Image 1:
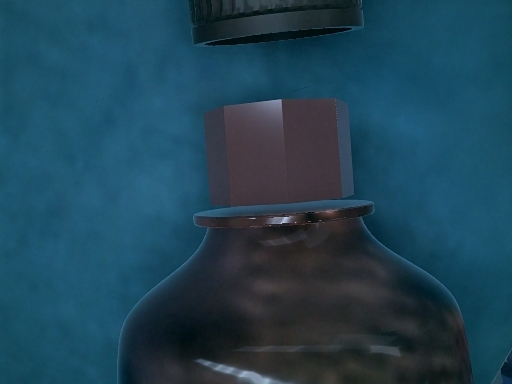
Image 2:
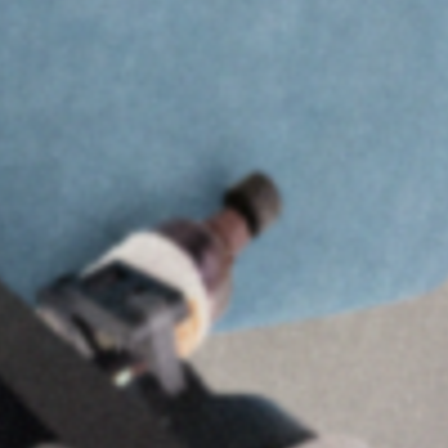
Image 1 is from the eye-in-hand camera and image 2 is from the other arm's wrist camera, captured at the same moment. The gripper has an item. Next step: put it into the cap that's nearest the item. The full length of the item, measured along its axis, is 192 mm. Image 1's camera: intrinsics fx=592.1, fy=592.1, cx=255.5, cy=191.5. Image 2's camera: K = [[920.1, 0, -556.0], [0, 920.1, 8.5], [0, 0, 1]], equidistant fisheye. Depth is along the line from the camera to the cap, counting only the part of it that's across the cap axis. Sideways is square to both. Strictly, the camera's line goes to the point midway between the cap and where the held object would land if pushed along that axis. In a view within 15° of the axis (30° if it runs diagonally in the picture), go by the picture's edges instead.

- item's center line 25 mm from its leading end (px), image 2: [202, 256]
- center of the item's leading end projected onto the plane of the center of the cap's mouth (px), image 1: [268, 35]
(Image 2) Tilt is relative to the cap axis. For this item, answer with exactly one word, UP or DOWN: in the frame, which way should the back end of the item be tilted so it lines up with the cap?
UP
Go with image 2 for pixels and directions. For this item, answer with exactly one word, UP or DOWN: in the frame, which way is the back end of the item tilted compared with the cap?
DOWN
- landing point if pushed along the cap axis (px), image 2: [247, 216]
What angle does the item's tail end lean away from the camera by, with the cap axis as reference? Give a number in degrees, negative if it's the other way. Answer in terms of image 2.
-8
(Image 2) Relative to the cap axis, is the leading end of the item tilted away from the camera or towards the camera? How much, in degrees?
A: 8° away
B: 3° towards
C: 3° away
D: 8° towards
A
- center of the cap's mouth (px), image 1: [277, 36]
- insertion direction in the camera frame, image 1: [-0.10, -0.97, -0.20]
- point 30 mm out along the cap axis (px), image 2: [200, 244]
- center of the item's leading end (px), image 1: [275, 107]
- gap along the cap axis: 12.3 mm
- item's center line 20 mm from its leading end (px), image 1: [284, 221]
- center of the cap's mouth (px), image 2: [240, 215]
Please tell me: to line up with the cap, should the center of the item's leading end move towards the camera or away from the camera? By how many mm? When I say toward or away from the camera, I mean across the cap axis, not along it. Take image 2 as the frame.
5.4 mm away
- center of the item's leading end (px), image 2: [231, 228]
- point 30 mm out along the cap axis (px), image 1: [293, 198]
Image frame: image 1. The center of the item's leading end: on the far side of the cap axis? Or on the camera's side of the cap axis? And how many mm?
Hard to tell from this view: probably between 17.0 mm to the camera's side and 3.0 mm to the camera's side. A closer look or another angle would help.
